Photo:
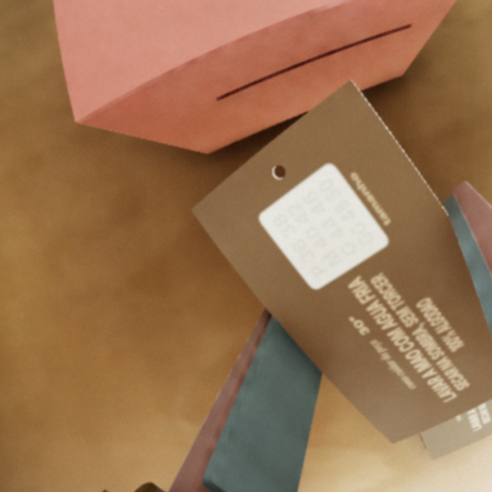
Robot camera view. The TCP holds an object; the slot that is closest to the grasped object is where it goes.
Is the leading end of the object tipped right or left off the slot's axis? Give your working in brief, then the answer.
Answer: Leading end at (262, 148)
50 mm back along its center line: (391, 318)
If it were straight, that would be at (347, 345)
The difference has a component of 51.2 px right
At about 4.18 px/mm, that's 51.2 / 4.18 = 12.2 mm
Its rear end leans asin(12.2 / 50) = 14° that way, so its leading end points left
So: left
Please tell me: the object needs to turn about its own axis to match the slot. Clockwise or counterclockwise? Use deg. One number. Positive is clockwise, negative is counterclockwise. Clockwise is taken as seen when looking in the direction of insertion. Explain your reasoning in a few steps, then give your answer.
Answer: Across its leading end, its midline runs from (191, 209) to (351, 79)
Matched to the slot, that would run from (179, 214) to (352, 84)
So it's rolled about 16° counterclockwise
So: 16
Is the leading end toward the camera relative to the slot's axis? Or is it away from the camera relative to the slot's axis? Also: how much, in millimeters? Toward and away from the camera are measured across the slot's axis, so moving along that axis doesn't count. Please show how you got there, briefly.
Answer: Leading end at (262, 148), slot at (314, 58)
Gap along the axis ≈ 16.2 mm
Pushed straight in, it lands at (238, 84)
Its miss has a component of 4.6 px toward the camera
Scale that way ≈ 1.26 px/mm
Offset = 4.6 / 1.26 = 3.7 mm
So: 3.7 mm toward
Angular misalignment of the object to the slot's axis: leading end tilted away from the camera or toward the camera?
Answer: toward
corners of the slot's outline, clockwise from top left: (214, 98), (413, 23), (410, 27), (217, 101)
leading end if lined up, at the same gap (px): (339, 119)
